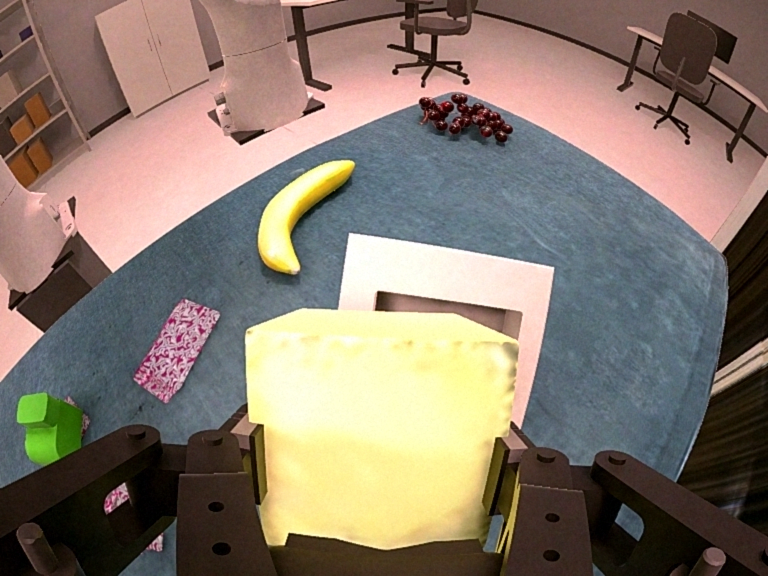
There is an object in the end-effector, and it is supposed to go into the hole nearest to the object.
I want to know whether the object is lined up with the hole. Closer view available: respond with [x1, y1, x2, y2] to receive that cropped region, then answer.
[160, 110, 610, 560]
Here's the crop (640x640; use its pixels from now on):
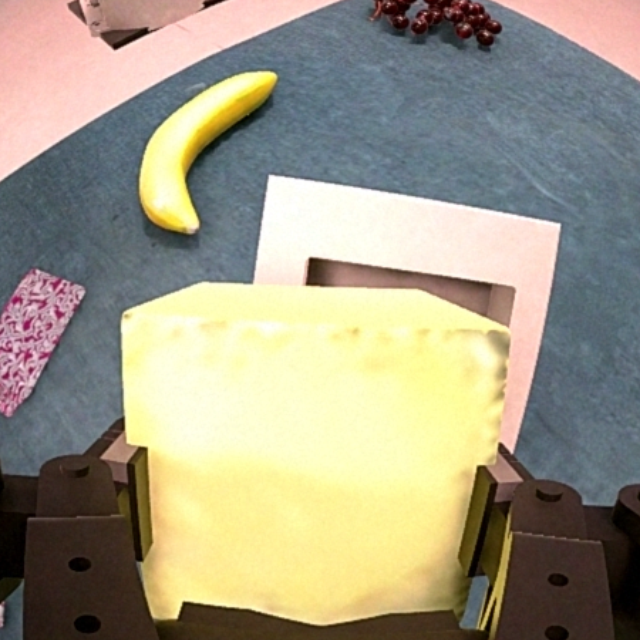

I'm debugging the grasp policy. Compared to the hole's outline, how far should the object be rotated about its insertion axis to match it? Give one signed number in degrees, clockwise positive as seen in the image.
6°

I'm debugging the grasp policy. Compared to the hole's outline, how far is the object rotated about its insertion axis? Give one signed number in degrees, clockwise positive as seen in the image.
-6°

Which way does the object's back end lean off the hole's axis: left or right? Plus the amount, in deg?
right, 3°

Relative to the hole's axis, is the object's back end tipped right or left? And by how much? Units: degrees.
right, 3°

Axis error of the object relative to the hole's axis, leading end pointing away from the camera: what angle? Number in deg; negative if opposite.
1

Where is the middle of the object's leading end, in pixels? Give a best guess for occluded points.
[306, 394]

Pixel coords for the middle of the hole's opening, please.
[397, 376]

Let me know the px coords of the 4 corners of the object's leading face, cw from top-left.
[199, 280], [422, 289], [404, 489], [200, 482]

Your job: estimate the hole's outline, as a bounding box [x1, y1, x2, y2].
[277, 254, 516, 478]

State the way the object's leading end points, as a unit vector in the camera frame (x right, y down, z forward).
[-0.03, -0.03, 1.00]

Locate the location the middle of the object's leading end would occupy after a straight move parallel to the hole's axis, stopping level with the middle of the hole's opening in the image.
[307, 385]

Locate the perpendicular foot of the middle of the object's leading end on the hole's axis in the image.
[400, 384]
